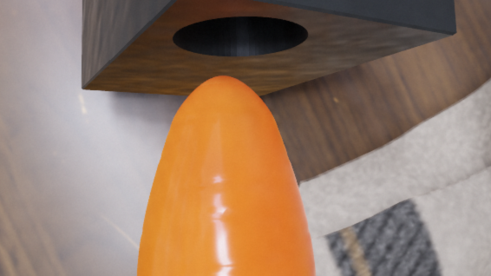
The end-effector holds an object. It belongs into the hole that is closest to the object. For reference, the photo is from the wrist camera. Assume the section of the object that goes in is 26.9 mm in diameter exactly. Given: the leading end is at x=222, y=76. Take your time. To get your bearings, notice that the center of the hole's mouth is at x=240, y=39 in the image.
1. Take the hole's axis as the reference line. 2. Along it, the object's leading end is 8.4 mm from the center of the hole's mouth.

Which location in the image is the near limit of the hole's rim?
x=241, y=16

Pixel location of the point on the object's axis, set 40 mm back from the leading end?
x=226, y=257

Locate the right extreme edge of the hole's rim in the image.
x=308, y=37

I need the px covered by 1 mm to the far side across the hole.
1.3

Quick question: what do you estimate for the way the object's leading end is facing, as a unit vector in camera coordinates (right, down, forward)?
[-0.02, -0.99, 0.13]

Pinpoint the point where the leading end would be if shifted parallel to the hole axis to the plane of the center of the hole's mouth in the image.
x=221, y=40

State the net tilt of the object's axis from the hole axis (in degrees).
1°

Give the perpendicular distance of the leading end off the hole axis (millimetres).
4.3 mm
